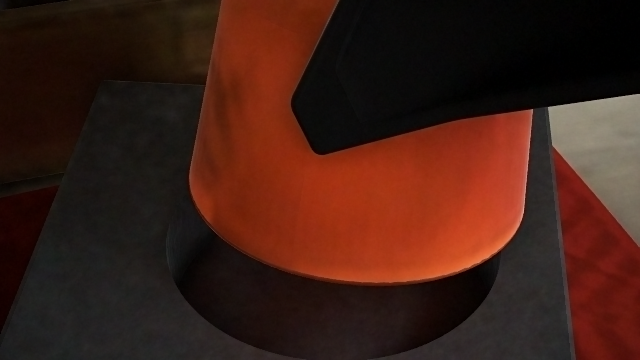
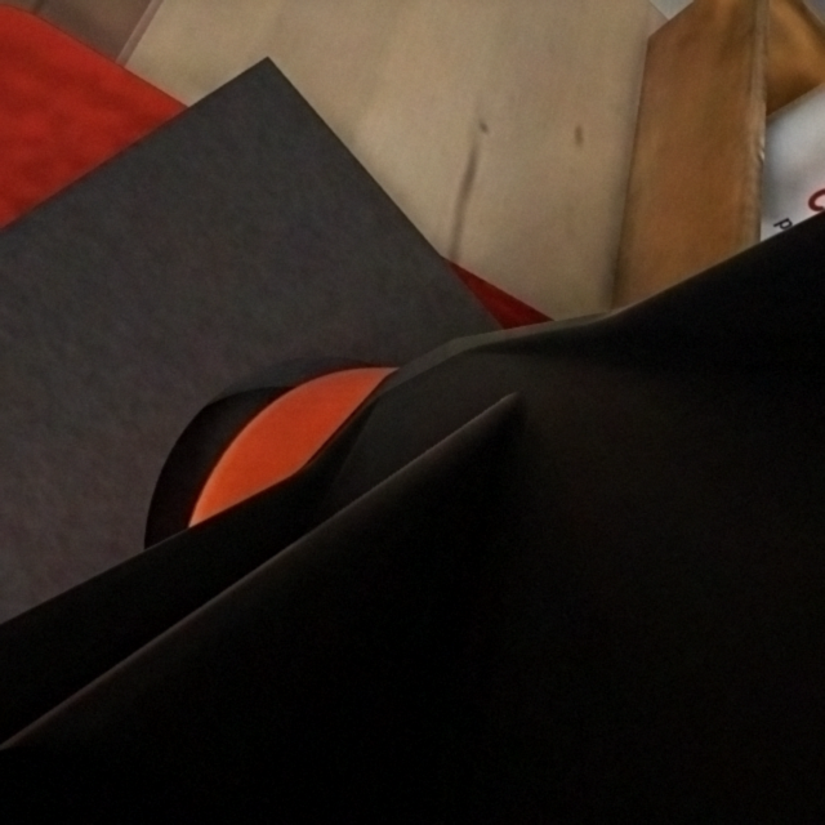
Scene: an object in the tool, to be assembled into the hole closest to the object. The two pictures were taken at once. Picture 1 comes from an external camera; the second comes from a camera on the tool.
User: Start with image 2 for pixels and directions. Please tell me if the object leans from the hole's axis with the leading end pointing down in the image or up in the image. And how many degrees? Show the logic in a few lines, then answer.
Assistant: Leading end at (392, 582)
10 mm back along its center line: (428, 585)
If it were straight, that would be at (426, 578)
The difference has a component of 7.4 px down in the image
At about 6.51 px/mm, that's 7.4 / 6.51 = 1.1 mm
Its rear end leans asin(1.1 / 10) = 6° that way, so its leading end points up in the image
=> Up, 6°

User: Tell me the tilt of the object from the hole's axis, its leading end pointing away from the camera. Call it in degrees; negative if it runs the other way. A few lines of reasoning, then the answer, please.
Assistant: If it were straight, the object would be seen about 32° from end-on
It's seen about 35° from end-on
Its rear end leans 35 - 32 = 3° away from the camera, so its leading end points toward the camera
=> -3
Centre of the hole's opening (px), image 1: (333, 236)
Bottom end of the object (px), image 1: (356, 183)
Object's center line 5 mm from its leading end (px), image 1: (358, 164)
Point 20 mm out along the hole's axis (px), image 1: (334, 166)
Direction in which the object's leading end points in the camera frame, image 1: [-0.06, 0.84, 0.54]
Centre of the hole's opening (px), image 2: (354, 549)
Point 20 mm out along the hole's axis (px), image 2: (414, 537)
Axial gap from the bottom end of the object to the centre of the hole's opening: 11.8 mm
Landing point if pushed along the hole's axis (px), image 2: (358, 586)
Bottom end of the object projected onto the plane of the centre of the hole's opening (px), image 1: (355, 224)
